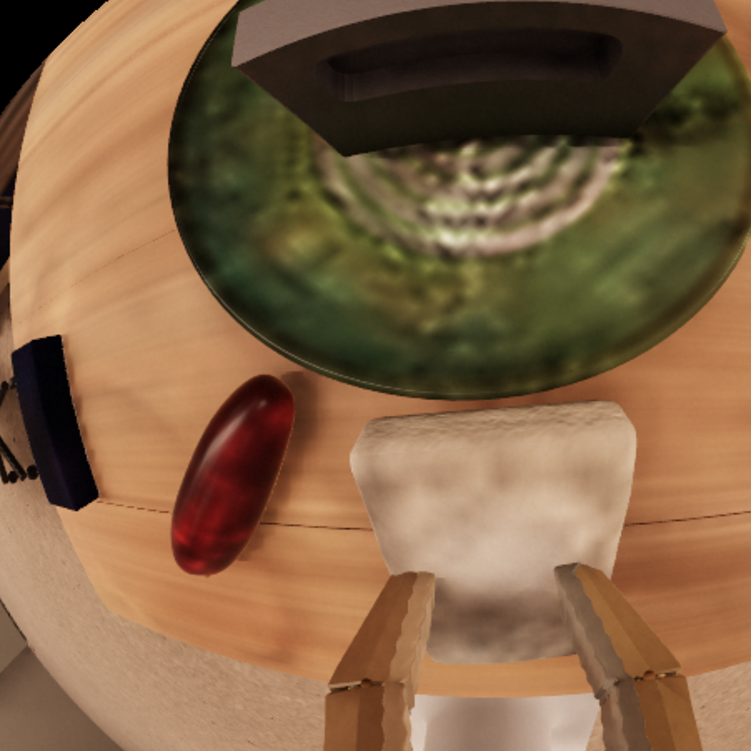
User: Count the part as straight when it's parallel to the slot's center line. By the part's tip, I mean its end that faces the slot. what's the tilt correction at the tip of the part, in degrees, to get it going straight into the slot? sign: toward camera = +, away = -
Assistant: -11°
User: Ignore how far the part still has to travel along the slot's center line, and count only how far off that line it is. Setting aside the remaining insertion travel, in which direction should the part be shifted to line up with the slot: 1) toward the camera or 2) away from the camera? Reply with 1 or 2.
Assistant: 1
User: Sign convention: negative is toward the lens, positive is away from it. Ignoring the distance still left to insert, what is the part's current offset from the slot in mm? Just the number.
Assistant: 2
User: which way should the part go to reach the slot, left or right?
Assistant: right
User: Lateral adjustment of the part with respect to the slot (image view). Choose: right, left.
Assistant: Right
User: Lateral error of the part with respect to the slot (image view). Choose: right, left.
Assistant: Left
